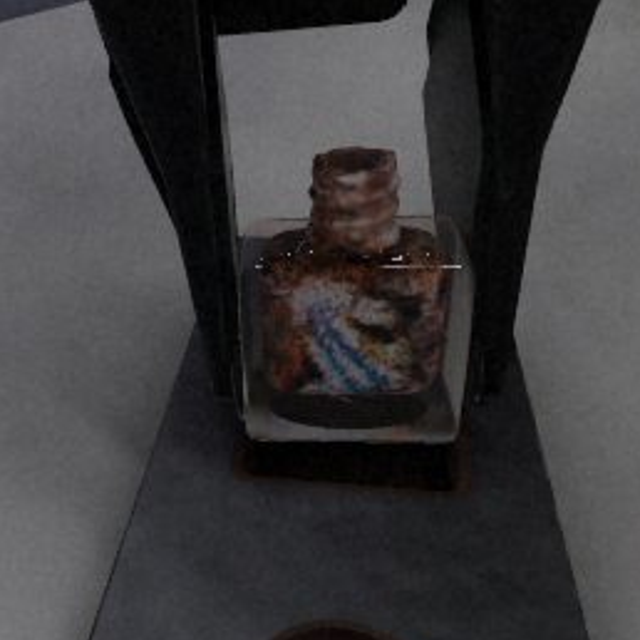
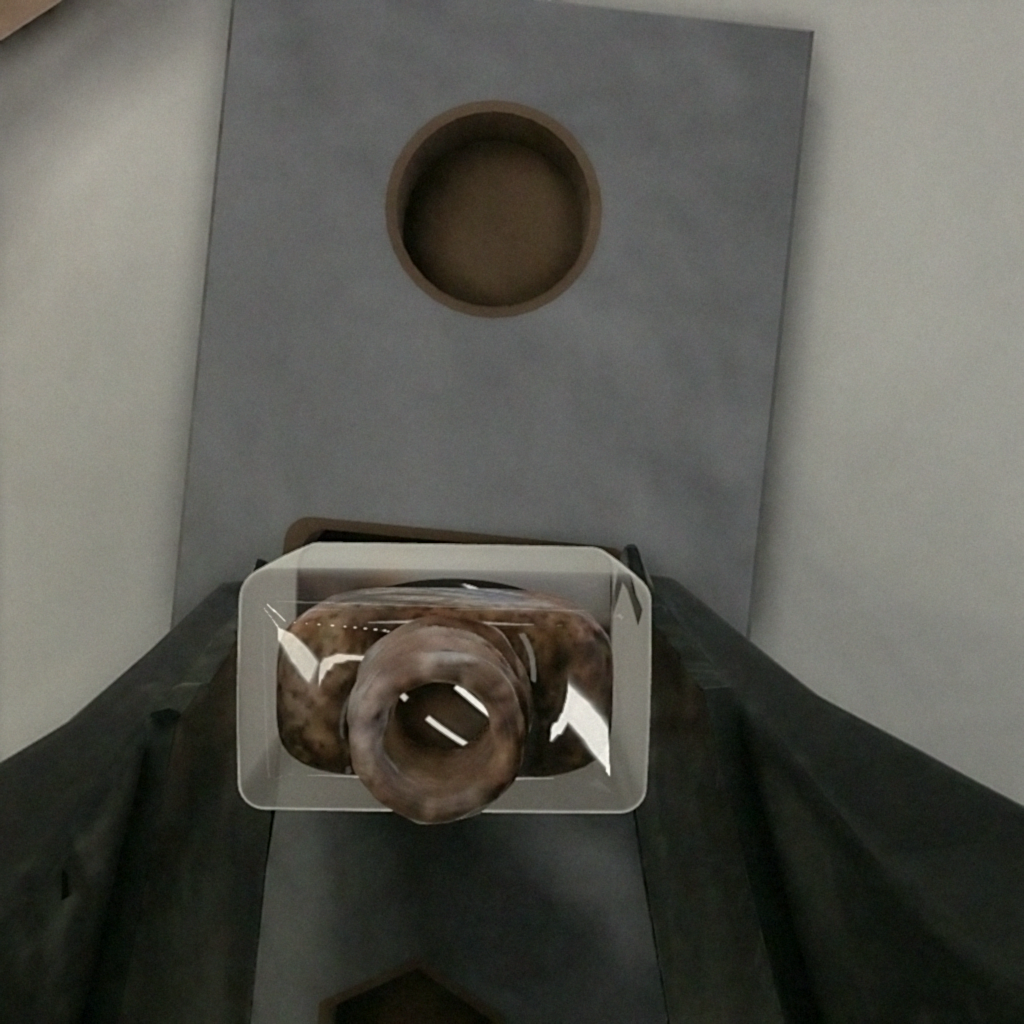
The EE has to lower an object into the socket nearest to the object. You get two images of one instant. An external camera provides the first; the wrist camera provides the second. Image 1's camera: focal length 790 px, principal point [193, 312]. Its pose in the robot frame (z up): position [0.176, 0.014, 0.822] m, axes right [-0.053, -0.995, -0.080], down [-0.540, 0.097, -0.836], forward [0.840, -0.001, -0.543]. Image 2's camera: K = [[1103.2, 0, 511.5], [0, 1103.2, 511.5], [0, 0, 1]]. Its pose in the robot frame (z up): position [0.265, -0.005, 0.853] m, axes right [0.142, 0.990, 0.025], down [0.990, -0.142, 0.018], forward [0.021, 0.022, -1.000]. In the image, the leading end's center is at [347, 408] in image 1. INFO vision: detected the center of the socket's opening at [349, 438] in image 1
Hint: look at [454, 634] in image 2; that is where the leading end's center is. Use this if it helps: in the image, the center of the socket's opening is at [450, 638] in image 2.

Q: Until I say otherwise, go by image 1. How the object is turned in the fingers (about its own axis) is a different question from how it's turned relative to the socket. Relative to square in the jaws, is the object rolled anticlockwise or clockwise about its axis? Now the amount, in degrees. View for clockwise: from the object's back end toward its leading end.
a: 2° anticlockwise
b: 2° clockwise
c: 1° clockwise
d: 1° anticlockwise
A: b
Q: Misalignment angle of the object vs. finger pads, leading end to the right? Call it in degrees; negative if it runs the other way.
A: -1
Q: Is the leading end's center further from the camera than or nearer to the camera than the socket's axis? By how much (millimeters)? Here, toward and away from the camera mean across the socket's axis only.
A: Nearer, 1.6 mm
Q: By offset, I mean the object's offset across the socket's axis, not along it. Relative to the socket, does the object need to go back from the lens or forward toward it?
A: Back from the lens, 1.6 mm.
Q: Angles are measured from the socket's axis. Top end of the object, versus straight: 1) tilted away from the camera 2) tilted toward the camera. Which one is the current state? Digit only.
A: 1
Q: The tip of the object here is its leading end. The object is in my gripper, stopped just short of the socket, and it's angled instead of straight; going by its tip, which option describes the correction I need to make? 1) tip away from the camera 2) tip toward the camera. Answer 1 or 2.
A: 1
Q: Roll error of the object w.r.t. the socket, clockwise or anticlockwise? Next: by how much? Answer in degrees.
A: Anticlockwise, 5°
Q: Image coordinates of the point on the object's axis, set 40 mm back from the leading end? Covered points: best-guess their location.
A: [353, 194]
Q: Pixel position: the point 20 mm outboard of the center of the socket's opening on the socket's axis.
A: [352, 348]
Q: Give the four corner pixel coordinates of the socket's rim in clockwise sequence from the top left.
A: [255, 392], [451, 404], [462, 493], [239, 475]
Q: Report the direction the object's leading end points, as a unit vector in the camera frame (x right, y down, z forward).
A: [0.08, 0.85, 0.52]
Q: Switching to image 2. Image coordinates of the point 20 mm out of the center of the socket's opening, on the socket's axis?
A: [444, 665]
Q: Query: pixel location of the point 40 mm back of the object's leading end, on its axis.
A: [439, 720]
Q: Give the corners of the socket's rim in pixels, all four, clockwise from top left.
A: [302, 526], [616, 558], [596, 749], [283, 719]
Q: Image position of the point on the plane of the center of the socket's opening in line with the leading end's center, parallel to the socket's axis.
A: [456, 625]
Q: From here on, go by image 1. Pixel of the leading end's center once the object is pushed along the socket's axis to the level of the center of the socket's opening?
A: [346, 444]
